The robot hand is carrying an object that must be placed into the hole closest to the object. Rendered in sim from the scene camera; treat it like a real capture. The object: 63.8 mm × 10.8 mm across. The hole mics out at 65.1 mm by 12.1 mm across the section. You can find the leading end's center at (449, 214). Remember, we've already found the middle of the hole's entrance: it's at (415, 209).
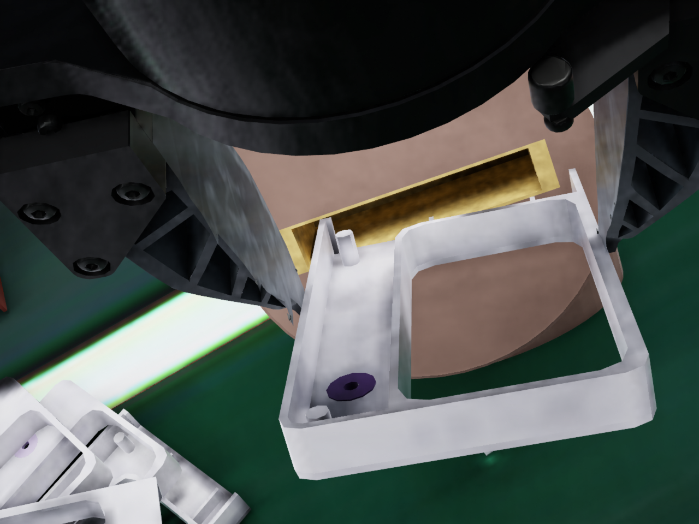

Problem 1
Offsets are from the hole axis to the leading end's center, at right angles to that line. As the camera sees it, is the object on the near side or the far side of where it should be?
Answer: the near side

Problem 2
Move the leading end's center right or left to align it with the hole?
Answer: left

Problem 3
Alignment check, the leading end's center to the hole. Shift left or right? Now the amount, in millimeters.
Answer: 8.6 mm left

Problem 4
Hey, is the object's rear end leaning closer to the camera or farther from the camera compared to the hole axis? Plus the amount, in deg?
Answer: 1° farther

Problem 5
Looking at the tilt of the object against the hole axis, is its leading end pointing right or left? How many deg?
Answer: 1° right

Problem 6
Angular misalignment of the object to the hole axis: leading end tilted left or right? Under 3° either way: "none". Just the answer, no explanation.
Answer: none

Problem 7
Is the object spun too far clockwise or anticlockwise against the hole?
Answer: clockwise
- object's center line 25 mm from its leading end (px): (452, 255)
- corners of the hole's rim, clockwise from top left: (291, 229), (528, 147), (542, 190), (308, 268)
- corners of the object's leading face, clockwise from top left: (319, 219), (575, 168), (581, 208), (330, 257)
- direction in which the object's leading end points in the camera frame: [0.05, -0.42, 0.91]
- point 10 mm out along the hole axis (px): (415, 224)
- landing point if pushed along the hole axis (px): (447, 195)
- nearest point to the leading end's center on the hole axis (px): (416, 229)
